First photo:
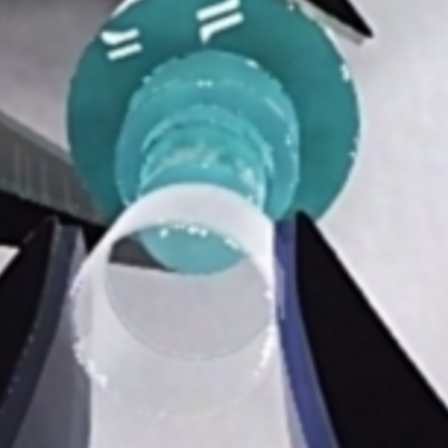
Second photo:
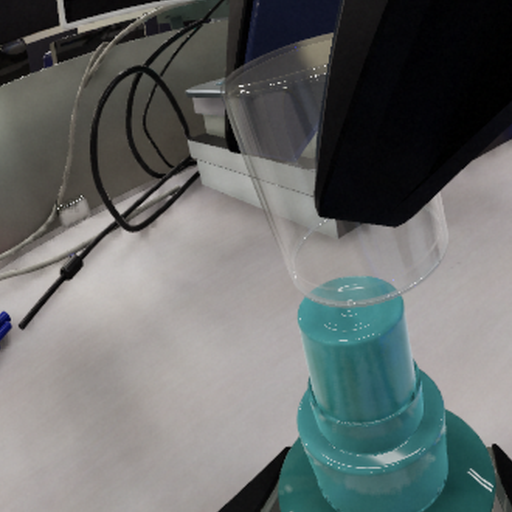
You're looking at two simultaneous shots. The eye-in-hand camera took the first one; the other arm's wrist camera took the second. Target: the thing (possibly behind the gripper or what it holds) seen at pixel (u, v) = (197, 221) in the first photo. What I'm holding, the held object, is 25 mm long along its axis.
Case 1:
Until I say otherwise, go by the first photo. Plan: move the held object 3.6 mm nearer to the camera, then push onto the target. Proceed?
Not yet. Tilt the held object's tail end 3° to the right and 11° further from the camera, pivoting on its leading end. Then make that move, and guide it straight on.
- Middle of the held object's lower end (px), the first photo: (194, 272)
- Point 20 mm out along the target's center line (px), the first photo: (186, 284)
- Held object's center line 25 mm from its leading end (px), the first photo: (173, 322)
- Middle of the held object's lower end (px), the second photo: (367, 247)
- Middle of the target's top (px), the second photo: (349, 304)
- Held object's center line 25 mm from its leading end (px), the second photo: (310, 53)
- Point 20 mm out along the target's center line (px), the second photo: (329, 160)
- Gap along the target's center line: 7.4 mm
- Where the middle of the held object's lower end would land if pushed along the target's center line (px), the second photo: (372, 294)
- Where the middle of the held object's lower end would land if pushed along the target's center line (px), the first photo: (198, 249)
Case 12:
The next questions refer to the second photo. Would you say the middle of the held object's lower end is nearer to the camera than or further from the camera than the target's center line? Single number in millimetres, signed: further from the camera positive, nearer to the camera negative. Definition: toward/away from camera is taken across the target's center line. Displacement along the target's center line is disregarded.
1.6
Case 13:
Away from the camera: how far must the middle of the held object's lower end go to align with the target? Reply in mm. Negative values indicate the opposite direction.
-1.6
